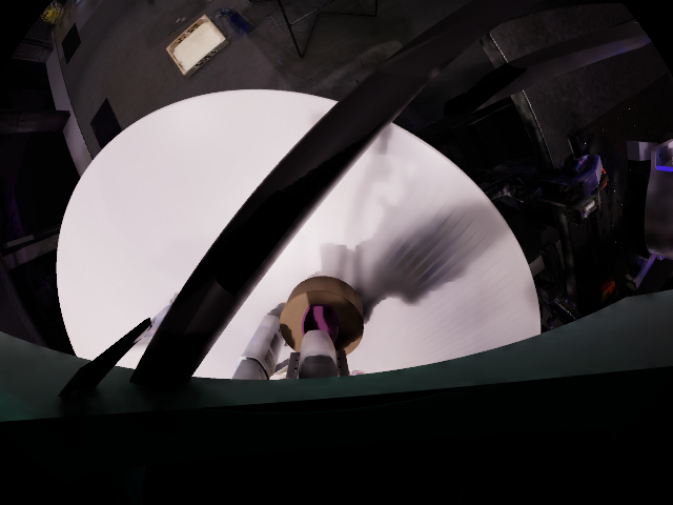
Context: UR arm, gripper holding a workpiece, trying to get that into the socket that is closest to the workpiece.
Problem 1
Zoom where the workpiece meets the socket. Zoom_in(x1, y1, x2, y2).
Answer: zoom_in(260, 290, 390, 420)
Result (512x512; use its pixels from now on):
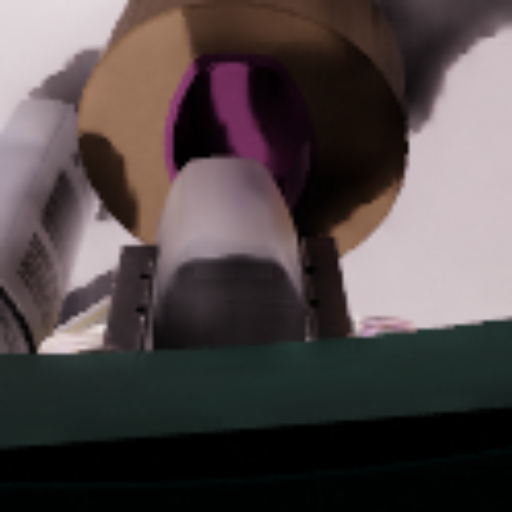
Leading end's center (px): [225, 257]
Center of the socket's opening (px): [240, 153]
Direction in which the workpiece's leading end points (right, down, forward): [-0.10, -0.06, 0.99]
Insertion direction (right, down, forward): [0.05, -0.29, 0.96]
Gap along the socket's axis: 26.2 mm
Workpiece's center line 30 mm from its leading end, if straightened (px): [207, 354]
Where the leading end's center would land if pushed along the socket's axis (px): [238, 187]
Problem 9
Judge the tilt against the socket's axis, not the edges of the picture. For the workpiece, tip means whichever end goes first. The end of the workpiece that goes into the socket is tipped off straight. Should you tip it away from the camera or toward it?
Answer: toward
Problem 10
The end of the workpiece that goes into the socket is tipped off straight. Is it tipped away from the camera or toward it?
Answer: away
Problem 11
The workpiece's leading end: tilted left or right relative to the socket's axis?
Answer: Left
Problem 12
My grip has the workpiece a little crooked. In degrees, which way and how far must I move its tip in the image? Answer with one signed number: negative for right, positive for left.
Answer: -6°
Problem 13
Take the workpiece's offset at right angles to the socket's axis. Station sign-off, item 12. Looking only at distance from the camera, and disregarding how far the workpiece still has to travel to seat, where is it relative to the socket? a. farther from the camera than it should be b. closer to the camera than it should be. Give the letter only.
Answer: a
